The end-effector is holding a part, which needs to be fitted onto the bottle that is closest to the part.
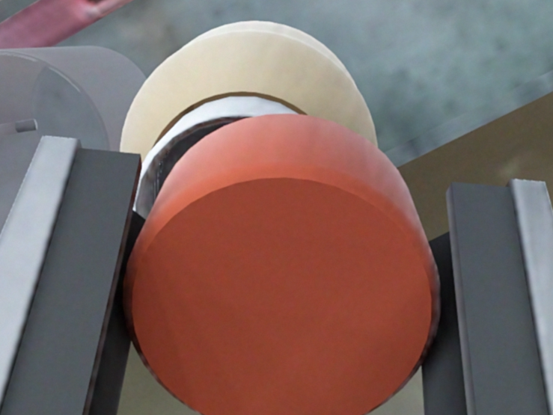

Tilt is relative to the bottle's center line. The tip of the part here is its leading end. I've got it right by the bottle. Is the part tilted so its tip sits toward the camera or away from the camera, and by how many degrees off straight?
Tip toward the camera, 9°

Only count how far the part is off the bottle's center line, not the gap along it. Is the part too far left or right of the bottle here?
right
